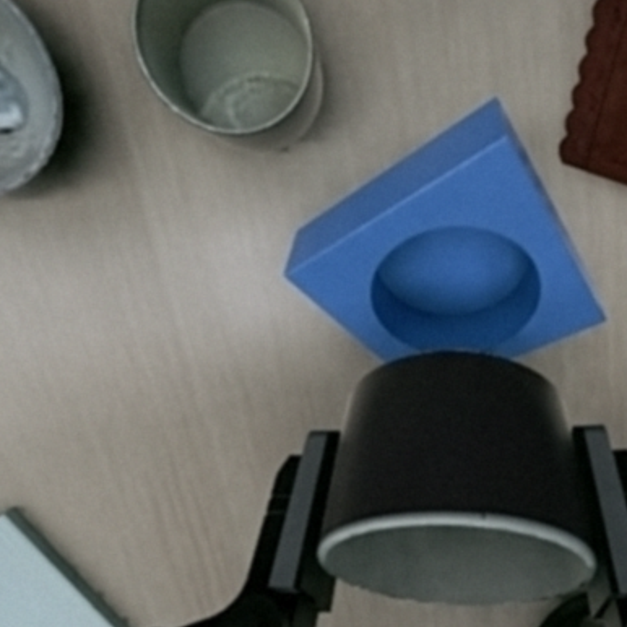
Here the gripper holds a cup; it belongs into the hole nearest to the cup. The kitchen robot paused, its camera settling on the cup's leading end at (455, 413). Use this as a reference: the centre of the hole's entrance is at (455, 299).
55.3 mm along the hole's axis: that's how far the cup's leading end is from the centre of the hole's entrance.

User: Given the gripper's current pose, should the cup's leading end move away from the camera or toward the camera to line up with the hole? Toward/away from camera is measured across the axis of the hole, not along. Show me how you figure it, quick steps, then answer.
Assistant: Leading end at (455, 413), hole at (455, 299)
Gap along the axis ≈ 55.3 mm
Pushed straight in, it lands at (448, 280)
Its miss has a component of 19.6 px toward the camera
Scale that way ≈ 2.13 px/mm
Offset = 19.6 / 2.13 = 9.2 mm
Answer: away
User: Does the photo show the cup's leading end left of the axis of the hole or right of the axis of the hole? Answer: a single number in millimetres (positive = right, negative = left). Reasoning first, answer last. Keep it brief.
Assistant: Leading end at (455, 413), hole at (455, 299)
Gap along the axis ≈ 55.3 mm
Pushed straight in, it lands at (448, 280)
Its miss has a component of 5.9 px left
Scale that way ≈ 2.81 px/mm
Offset = 5.9 / 2.81 = 2.1 mm
Answer: -2.1
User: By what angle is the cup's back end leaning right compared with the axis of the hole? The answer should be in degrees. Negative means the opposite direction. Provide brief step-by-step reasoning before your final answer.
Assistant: Leading end at (455, 413)
30 mm back along its center line: (453, 524)
If it were straight, that would be at (461, 523)
The difference has a component of 7.9 px left
At about 4.39 px/mm, that's 7.9 / 4.39 = 1.8 mm
Its back end leans asin(1.8 / 30) = 3° that way, so its leading end points right
Answer: -3
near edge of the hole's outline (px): (451, 226)
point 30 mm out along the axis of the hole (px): (459, 362)
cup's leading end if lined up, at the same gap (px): (463, 430)
